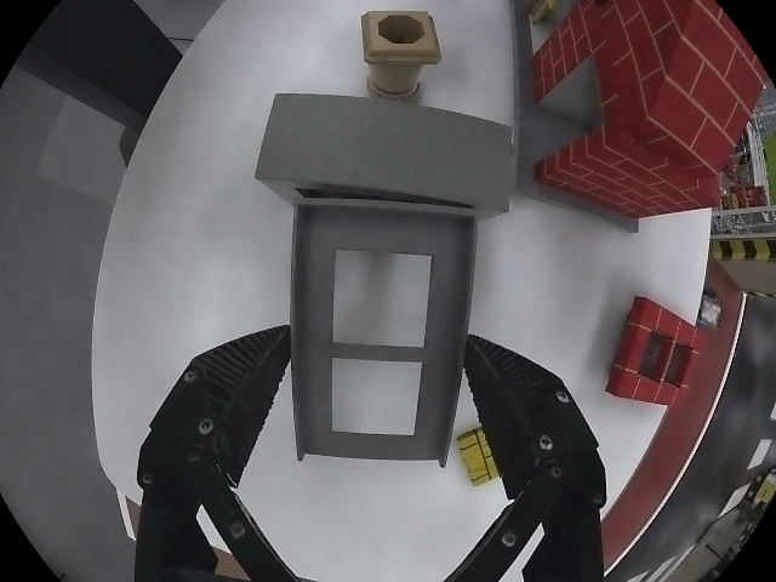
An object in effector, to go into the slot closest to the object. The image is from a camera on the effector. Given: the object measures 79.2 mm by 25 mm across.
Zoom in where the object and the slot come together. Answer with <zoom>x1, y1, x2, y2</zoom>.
<zoom>180, 130, 590, 540</zoom>
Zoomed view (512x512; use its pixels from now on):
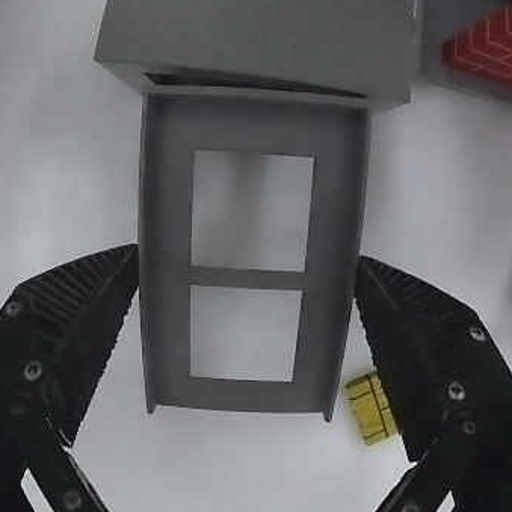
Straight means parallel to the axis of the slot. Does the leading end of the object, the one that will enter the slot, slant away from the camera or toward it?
toward
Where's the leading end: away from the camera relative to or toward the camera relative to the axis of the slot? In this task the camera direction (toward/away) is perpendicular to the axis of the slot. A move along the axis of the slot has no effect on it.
toward
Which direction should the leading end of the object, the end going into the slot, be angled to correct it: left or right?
right
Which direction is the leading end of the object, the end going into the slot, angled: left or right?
left
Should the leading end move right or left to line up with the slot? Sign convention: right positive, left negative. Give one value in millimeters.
-3.6
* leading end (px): (258, 94)
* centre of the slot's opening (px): (249, 91)
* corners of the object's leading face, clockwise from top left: (142, 84), (374, 99), (354, 107), (159, 94)
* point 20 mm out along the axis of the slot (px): (242, 140)
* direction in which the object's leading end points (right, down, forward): [0.06, -0.99, -0.14]
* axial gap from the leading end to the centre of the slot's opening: 3.8 mm
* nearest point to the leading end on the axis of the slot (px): (247, 100)
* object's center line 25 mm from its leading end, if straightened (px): (249, 162)
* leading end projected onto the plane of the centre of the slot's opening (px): (259, 84)
